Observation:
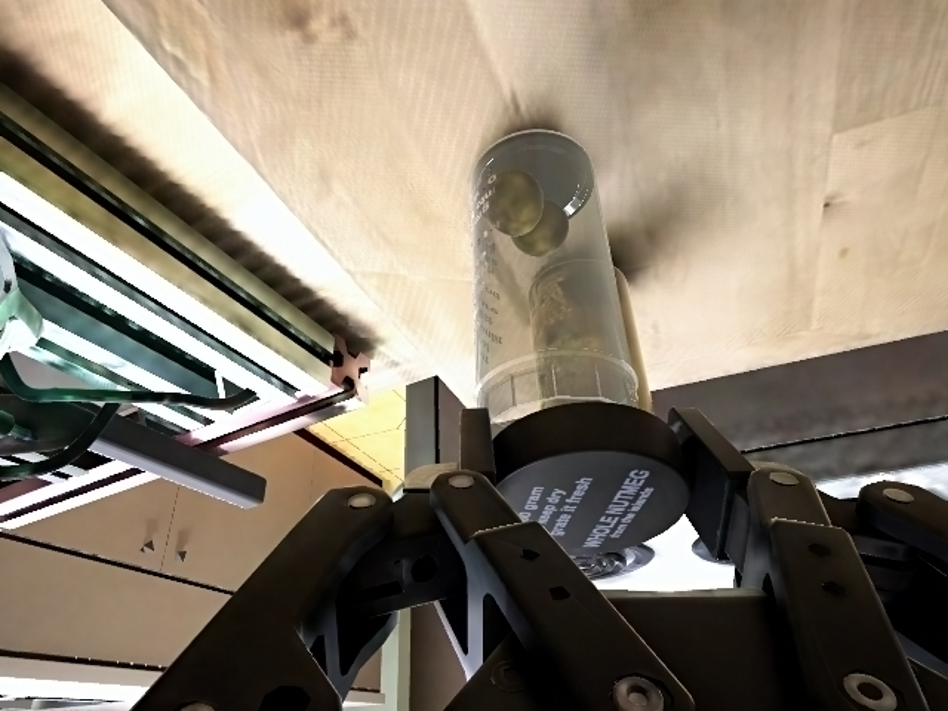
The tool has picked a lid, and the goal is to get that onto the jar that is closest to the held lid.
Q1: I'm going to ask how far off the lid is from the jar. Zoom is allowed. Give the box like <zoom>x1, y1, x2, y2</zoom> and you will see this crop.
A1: <zoom>450, 260, 810, 620</zoom>
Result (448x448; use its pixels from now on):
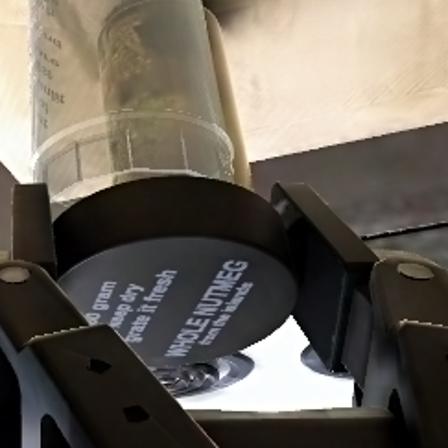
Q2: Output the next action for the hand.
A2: Tilt the lid's back end 11° to the far side, pivoting on its leading end. Move the lid 4.2 mm left and 6.7 mm to the far side. Then push it straight on.
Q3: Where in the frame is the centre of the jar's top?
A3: [137, 215]
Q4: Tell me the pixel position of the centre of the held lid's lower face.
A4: [161, 251]
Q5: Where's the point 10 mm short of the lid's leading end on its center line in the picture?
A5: [167, 294]
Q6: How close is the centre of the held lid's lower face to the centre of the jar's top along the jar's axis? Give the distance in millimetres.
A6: 11.7 mm
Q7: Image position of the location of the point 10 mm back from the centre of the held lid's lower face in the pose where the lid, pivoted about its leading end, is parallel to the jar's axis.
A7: [168, 298]
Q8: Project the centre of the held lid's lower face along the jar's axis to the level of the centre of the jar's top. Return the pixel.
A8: [154, 200]
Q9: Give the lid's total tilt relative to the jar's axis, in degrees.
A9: 11°
